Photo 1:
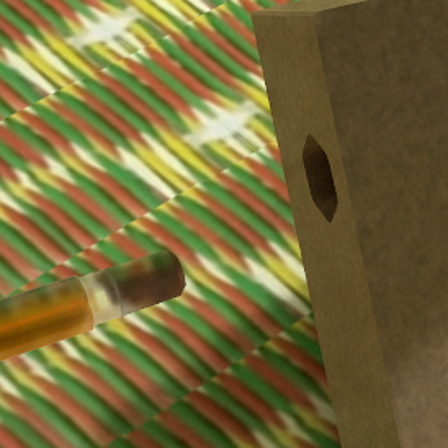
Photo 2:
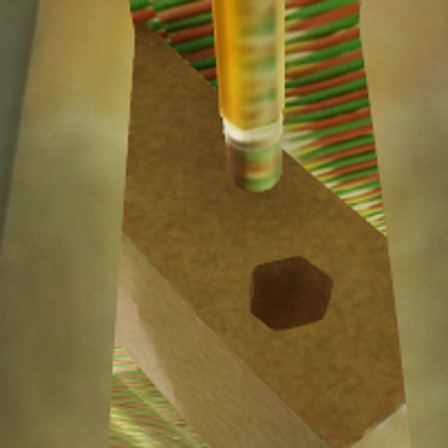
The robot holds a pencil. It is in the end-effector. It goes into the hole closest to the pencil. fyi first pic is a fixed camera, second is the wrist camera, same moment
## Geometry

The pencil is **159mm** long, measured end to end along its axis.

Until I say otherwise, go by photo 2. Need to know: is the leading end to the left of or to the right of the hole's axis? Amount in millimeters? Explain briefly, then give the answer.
Leading end at (255, 176), hole at (288, 292)
Gap along the axis ≈ 23.3 mm
Pushed straight in, it lands at (249, 264)
Its miss has a component of 41.6 px to the left
Scale that way ≈ 6.93 px/mm
Offset = 41.6 / 6.93 = 6.0 mm
Answer: left, 6.0 mm
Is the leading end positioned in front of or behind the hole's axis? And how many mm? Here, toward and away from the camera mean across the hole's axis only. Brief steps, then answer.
Photo 2: leading end at (255, 176), hole at (288, 292)
Photo 1: leading end at (179, 270), hole at (319, 178)
Let g be the gap along the axis, d the offset away from photo 2's camera, and s the offset to the right in photo 2
s ≈ -6.0 mm
In photo 2 it looks 15.2 mm out along the axis: 0.49 g + 0.87 d + 0.04 s = 15.2
In photo 1 it looks 22.4 mm out along the axis: 0.96 g + 0.24 d + 0.17 s = 22.4
Solving: g = 23.2 mm, d = 4.7 mm
Answer: behind, 4.7 mm
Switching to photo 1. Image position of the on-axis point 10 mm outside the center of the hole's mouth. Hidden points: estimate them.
(254, 195)
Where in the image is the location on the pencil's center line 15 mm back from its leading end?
(77, 304)
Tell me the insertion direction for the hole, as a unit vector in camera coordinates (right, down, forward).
[0.92, -0.24, 0.31]
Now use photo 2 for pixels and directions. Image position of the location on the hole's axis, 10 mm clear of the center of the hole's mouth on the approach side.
(292, 259)
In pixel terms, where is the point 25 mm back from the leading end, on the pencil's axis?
(250, 44)
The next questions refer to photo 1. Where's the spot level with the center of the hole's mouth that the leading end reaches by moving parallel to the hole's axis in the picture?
(332, 229)
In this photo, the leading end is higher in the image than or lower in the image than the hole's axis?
lower
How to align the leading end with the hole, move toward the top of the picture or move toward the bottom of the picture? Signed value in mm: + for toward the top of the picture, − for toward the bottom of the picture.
7.6
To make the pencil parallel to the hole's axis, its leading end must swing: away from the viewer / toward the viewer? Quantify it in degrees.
toward, 1°
